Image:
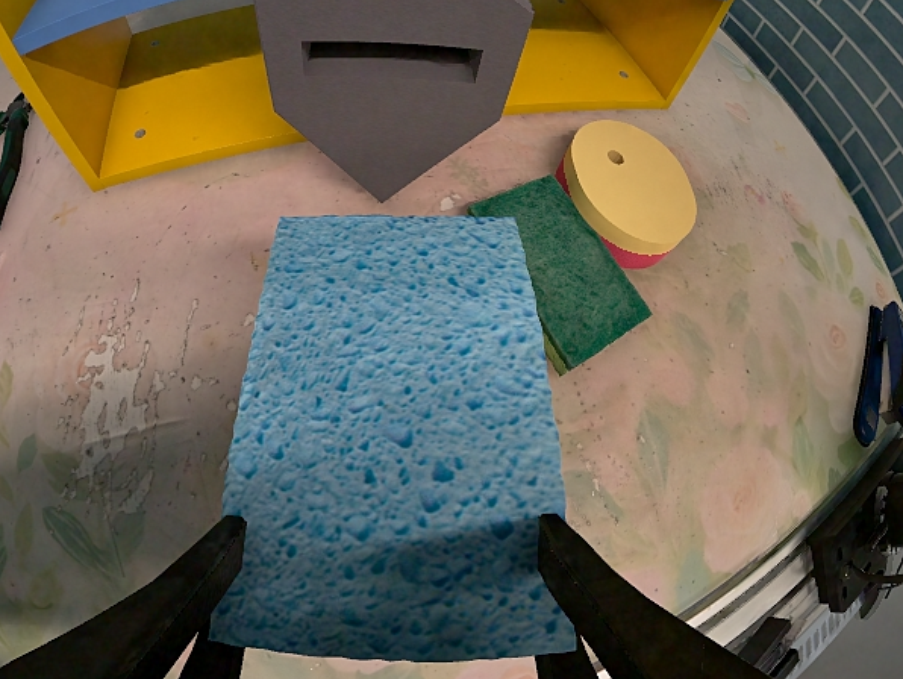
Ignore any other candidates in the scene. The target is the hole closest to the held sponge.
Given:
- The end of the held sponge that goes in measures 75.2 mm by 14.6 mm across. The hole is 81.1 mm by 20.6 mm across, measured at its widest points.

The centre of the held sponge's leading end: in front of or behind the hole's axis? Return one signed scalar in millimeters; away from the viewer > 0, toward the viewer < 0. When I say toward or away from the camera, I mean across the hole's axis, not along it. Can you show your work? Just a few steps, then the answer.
Leading end at (397, 229), hole at (391, 60)
Gap along the axis ≈ 94.3 mm
Pushed straight in, it lands at (395, 53)
Its miss has a component of 7.4 px toward the viewer
Scale that way ≈ 1.72 px/mm
Offset = 7.4 / 1.72 = 4.3 mm
=> -4.3

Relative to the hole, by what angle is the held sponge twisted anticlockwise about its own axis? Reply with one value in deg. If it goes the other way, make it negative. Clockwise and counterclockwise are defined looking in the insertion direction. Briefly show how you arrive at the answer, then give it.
Across its leading end, its midline runs from (282, 230) to (511, 230)
Matched to the hole, that would run from (281, 224) to (509, 236)
So it's rolled about 4° anticlockwise
=> 4

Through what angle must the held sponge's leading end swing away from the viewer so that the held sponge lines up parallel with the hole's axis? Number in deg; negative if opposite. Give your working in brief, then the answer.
If it were straight, the held sponge would be seen about 58° from end-on
It's seen about 45° from end-on
Its tail end leans 58 - 45 = 13° toward the viewer, so its leading end points away from the viewer
=> -13
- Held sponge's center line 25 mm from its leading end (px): (396, 291)
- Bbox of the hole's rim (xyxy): [300, 41, 483, 83]
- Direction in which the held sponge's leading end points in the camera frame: [0.03, -0.79, 0.62]
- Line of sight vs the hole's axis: 37 deg
